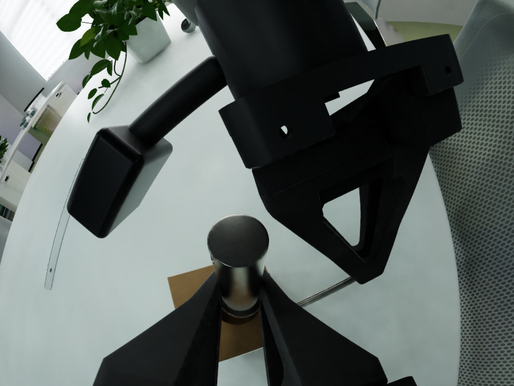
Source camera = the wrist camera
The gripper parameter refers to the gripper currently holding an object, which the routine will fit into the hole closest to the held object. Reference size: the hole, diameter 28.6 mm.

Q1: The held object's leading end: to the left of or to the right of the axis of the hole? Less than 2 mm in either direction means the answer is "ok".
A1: right

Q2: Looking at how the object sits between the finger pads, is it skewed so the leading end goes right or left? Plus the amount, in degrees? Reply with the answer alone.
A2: 0°

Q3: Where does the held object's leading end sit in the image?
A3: [240, 295]

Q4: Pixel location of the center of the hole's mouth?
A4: [236, 300]

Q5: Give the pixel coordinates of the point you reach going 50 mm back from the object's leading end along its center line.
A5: [238, 258]

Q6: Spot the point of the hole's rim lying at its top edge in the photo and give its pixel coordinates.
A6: [237, 277]

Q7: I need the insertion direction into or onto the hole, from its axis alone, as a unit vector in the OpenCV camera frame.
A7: [-0.05, 0.64, 0.76]

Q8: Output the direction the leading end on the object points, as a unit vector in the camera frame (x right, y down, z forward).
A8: [-0.05, 0.64, 0.76]

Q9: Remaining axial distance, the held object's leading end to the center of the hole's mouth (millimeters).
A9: Can't tell exactly when looking along the axis: probably 0 to 15 mm. A look from the side would help.

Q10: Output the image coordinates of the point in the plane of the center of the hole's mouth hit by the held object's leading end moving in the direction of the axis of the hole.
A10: [240, 299]

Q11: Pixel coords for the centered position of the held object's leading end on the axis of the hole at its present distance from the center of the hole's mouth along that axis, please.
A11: [235, 296]
